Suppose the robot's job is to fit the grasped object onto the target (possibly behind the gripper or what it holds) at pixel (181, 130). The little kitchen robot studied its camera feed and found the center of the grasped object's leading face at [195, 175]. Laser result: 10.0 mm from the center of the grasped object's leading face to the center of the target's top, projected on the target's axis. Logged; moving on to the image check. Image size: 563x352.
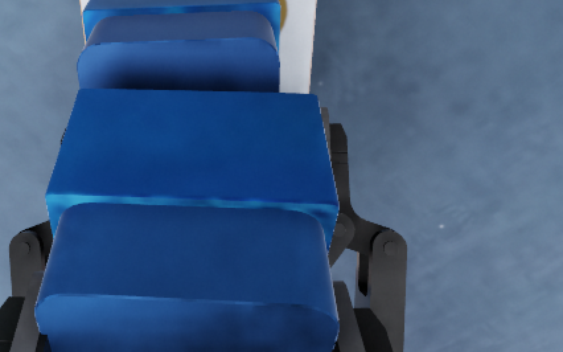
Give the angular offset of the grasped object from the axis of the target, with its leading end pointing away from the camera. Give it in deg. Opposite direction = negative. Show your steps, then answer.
Leading end at [195, 175]
50 mm back along its center line: [187, 336]
If it were straight, that would be at [189, 309]
The difference has a component of 29.9 px away from the camera
At about 3.15 px/mm, that's 29.9 / 3.15 = 9.5 mm
Its tail end leans asin(9.5 / 50) = 11° that way, so its leading end points toward the camera
=> -11
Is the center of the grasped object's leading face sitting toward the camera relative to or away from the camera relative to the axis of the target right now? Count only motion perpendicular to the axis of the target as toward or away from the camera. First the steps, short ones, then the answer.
Leading end at [195, 175], target at [181, 130]
Gap along the axis ≈ 10.0 mm
Pushed straight on, it lands at [196, 156]
Its miss has a component of 25.3 px away from the camera
Scale that way ≈ 2.75 px/mm
Offset = 25.3 / 2.75 = 9.2 mm
=> away
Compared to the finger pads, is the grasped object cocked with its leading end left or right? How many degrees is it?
2° right
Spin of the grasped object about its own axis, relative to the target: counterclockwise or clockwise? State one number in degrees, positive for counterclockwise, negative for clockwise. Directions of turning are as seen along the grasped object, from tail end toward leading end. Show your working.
Across its leading end, its midline runs from [89, 171] to [304, 179]
Matched to the target, that would run from [90, 176] to [304, 174]
So it's rolled about 3° clockwise
=> -3
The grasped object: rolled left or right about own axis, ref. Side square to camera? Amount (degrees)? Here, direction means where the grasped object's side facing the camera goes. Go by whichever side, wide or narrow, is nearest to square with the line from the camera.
2° left
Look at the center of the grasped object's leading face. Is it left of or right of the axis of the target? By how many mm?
5.2 mm right
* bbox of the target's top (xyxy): [71, 35, 281, 209]
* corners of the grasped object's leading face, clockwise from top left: [76, 87], [319, 93], [292, 247], [99, 239]
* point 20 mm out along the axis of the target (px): [177, 168]
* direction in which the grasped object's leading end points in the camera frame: [0.06, -0.61, 0.79]
